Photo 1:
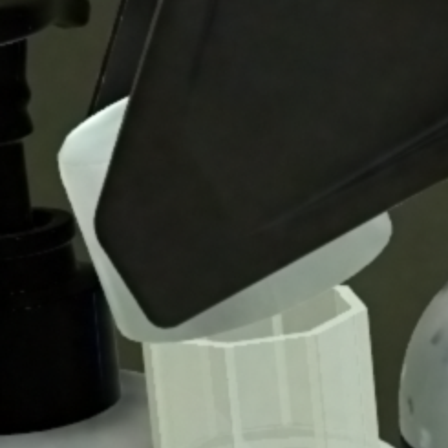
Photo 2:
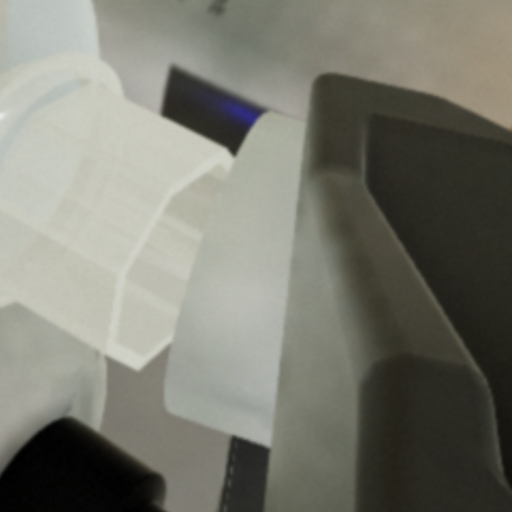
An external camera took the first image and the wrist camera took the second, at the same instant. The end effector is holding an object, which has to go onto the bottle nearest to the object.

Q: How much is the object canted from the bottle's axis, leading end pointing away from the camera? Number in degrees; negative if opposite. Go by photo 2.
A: -12
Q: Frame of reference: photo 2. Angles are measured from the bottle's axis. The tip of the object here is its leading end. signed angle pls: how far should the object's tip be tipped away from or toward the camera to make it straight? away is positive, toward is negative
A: +12°
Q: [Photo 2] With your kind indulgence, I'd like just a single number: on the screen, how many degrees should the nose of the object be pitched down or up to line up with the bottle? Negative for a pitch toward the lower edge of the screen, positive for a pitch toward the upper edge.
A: +9°
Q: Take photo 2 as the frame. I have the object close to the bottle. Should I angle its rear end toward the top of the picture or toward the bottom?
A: Bottom
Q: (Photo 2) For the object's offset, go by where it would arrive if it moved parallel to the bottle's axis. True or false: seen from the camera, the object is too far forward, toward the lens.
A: True
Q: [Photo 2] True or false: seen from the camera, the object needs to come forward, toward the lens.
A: False
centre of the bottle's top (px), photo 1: [251, 311]
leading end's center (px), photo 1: [255, 276]
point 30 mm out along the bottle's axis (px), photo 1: [221, 17]
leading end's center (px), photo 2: [221, 261]
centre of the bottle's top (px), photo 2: [181, 261]
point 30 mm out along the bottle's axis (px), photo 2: [469, 418]
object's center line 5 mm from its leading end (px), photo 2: [272, 278]
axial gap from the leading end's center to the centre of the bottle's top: 4.3 mm
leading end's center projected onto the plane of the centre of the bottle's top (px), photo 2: [183, 240]
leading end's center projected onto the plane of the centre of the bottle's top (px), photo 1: [259, 318]
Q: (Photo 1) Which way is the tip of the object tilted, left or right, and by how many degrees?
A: Right, 15 degrees
